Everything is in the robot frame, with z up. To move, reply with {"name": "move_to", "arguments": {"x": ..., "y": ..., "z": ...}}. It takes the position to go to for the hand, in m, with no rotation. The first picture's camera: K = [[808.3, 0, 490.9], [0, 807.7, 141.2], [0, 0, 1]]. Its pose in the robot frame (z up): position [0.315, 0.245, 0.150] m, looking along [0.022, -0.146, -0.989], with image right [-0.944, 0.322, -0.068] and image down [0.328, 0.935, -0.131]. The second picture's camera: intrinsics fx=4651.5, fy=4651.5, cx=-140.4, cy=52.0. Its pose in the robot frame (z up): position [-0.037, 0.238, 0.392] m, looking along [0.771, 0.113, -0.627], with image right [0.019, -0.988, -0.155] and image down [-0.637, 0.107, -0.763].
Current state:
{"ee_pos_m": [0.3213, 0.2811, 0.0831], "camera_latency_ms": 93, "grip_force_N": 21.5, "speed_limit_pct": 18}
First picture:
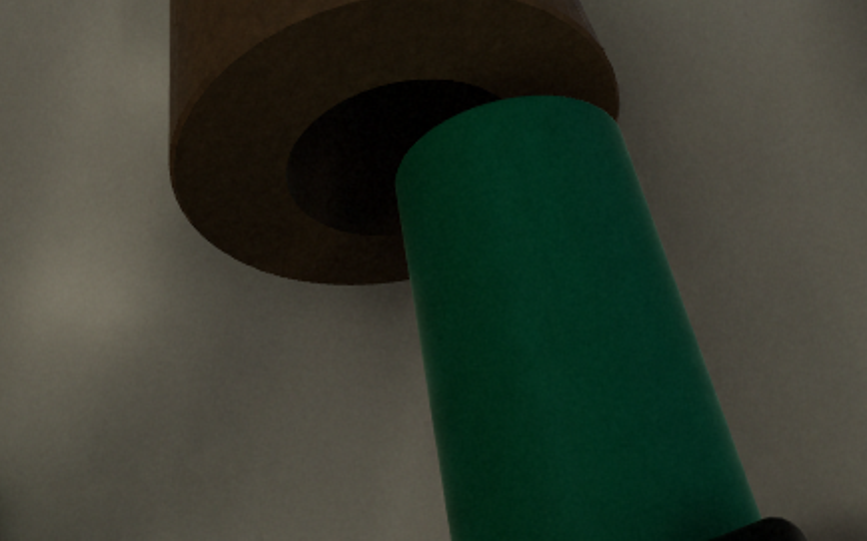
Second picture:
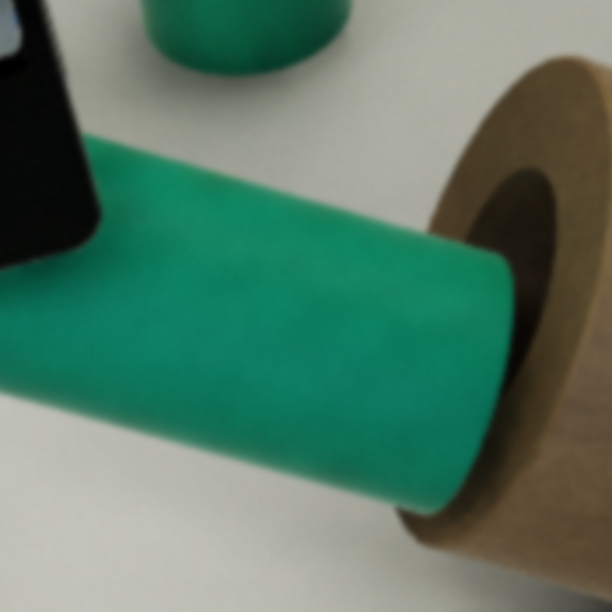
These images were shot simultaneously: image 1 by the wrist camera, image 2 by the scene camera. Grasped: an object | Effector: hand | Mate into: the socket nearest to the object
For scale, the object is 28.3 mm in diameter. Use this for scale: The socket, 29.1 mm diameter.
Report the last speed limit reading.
18%
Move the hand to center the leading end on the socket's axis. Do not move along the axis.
{"name": "move_to", "arguments": {"x": 0.3329, "y": 0.2796, "z": 0.0857}}
